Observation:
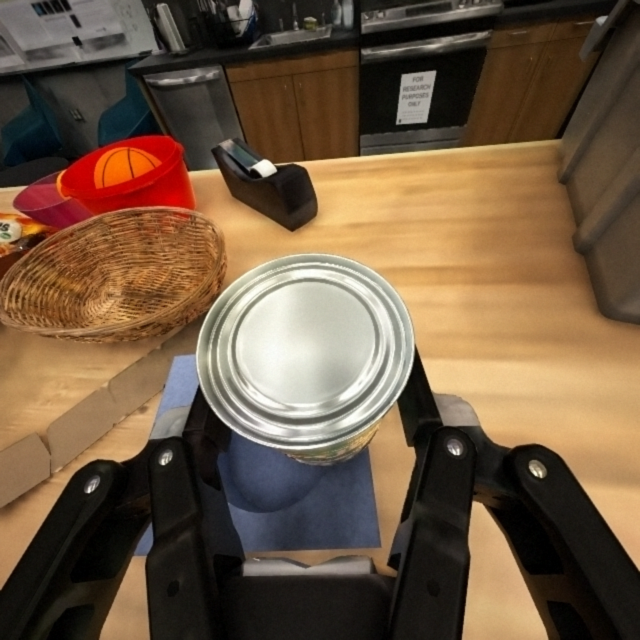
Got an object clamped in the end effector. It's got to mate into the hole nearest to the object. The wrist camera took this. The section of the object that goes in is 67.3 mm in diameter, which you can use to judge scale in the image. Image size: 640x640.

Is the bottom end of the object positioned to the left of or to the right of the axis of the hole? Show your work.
Leading end at x=321, y=397, hole at x=269, y=431
Gap along the axis ≈ 5.6 mm
Pushed straight in, it lands at x=322, y=400
Its miss has a component of 51.5 px to the right
Scale that way ≈ 1.76 px/mm
Offset = 51.5 / 1.76 = 29.3 mm
So: Right

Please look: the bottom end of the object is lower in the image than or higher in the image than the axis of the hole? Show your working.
Leading end at x=321, y=397, hole at x=269, y=431
Gap along the axis ≈ 5.6 mm
Pushed straight in, it lands at x=322, y=400
Its miss has a component of 28.8 px toward the top of the picture
Scale that way ≈ 1.83 px/mm
Offset = 28.8 / 1.83 = 15.7 mm
So: Higher

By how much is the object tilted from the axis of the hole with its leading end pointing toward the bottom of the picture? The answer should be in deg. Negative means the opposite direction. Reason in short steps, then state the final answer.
Leading end at x=321, y=397
50 mm back along its center line: x=312, y=362
If it were straight, that would be at x=307, y=355
The difference has a component of 6.9 px toward the bottom of the picture
At about 2.28 px/mm, that's 6.9 / 2.28 = 3.0 mm
Its rear end leans asin(3.0 / 50) = 3° that way, so its leading end points toward the top of the picture
So: -3

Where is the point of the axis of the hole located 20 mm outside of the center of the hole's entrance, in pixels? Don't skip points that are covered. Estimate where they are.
x=258, y=421

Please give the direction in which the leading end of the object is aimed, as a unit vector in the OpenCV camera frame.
[0.08, 0.52, 0.85]
